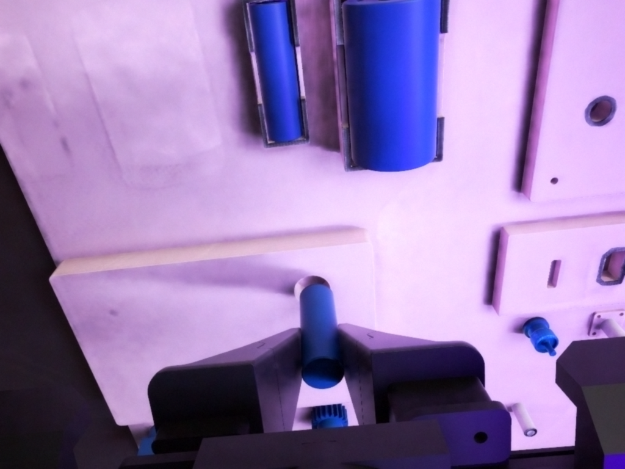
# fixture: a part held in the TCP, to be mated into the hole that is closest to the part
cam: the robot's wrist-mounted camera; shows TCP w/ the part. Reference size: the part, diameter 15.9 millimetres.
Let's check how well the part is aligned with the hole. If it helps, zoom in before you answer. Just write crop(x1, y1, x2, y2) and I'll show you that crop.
crop(190, 240, 400, 450)
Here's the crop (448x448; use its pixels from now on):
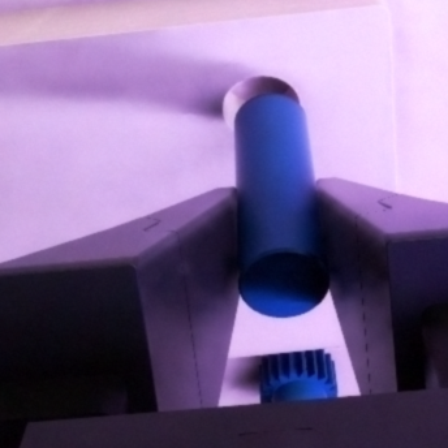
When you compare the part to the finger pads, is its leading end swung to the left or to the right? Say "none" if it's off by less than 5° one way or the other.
none
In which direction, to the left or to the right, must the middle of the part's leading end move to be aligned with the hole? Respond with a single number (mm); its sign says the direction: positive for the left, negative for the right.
1.8
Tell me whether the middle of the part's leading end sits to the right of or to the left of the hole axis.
Right
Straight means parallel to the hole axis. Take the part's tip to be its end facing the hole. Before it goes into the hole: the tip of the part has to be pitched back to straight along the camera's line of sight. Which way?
Toward the lens
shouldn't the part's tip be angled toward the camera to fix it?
yes
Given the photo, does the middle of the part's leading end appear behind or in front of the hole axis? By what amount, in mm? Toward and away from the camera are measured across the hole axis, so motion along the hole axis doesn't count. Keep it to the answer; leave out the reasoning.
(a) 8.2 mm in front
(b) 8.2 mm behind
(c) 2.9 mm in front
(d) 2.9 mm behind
c
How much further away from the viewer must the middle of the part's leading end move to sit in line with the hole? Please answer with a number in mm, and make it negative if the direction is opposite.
2.9
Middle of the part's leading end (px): (270, 122)
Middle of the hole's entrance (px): (261, 107)
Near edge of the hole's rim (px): (258, 76)
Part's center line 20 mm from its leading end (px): (275, 179)
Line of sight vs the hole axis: 37°
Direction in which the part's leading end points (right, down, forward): [-0.04, -0.45, 0.89]
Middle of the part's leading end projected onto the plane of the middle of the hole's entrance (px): (268, 96)
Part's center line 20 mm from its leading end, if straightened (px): (275, 185)
